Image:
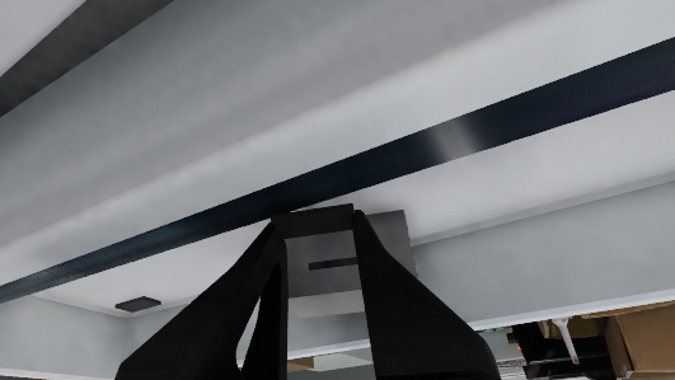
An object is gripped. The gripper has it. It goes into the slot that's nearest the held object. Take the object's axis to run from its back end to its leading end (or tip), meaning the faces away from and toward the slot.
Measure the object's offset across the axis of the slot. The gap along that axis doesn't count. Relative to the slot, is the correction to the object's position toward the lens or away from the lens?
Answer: Toward the lens
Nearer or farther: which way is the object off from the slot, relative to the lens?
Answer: Farther
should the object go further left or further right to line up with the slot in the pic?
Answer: further right
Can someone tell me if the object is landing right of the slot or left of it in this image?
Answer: It's landing left of it.
